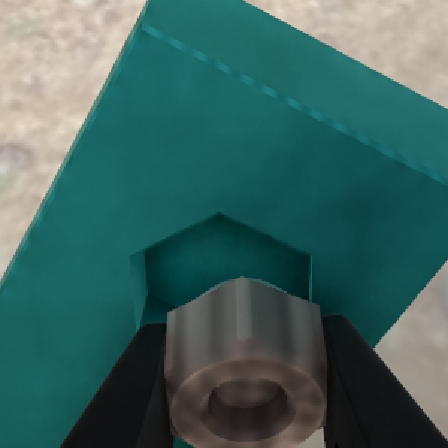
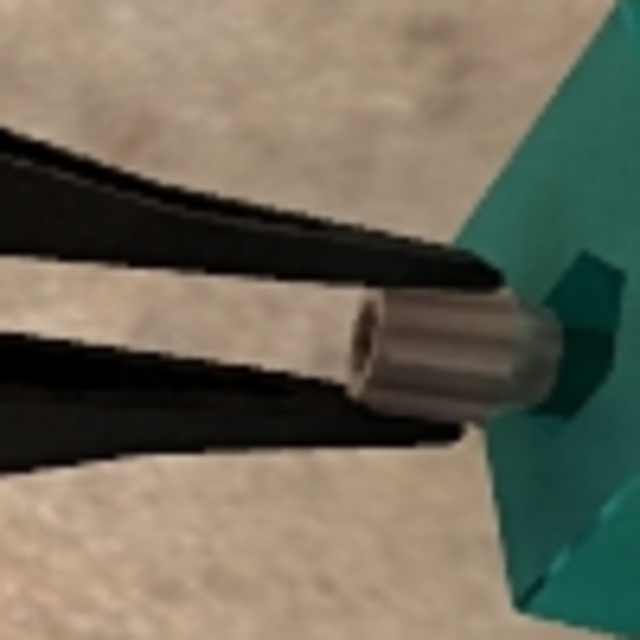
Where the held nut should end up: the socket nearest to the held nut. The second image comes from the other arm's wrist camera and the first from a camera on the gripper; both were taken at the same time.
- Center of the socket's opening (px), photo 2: (567, 344)
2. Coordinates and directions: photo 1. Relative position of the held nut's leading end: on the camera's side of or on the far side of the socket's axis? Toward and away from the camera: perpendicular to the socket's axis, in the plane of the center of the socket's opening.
Far side
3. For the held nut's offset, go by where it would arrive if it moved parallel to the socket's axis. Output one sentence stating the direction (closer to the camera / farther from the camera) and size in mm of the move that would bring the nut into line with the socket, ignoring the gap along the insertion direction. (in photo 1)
Move it 1.6 mm closer to the camera.
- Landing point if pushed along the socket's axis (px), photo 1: (243, 309)
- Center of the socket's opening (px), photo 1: (221, 298)
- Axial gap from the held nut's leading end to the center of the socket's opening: 0.8 mm
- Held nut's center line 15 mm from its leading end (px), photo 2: (369, 338)
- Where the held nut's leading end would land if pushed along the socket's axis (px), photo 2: (553, 360)
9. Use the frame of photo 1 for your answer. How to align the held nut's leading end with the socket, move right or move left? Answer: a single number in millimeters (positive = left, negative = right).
+3.1
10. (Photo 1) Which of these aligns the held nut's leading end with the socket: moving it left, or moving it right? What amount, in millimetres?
Left, 3.1 mm
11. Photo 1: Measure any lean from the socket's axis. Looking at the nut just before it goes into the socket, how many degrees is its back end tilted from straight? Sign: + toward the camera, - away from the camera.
-4°
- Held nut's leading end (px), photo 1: (243, 313)
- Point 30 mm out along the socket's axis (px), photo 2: (236, 292)
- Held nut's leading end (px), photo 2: (544, 359)
